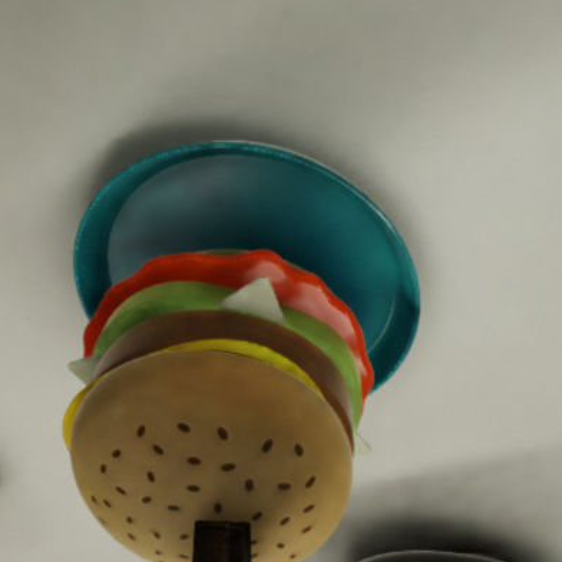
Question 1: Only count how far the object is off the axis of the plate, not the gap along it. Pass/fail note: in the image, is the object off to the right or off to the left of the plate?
Off to the right
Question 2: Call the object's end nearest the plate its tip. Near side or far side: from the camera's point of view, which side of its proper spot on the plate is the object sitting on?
Far side
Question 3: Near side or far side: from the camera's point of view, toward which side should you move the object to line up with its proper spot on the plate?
Near side
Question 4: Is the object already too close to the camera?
No
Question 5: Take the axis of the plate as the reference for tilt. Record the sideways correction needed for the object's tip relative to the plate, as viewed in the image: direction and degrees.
Right, 3°
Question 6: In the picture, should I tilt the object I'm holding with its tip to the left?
No
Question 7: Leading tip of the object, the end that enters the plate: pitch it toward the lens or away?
Toward the lens
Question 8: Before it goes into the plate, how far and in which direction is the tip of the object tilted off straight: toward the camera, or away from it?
9° away from the camera
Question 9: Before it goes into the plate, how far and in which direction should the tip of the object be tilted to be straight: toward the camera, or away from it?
9° toward the camera
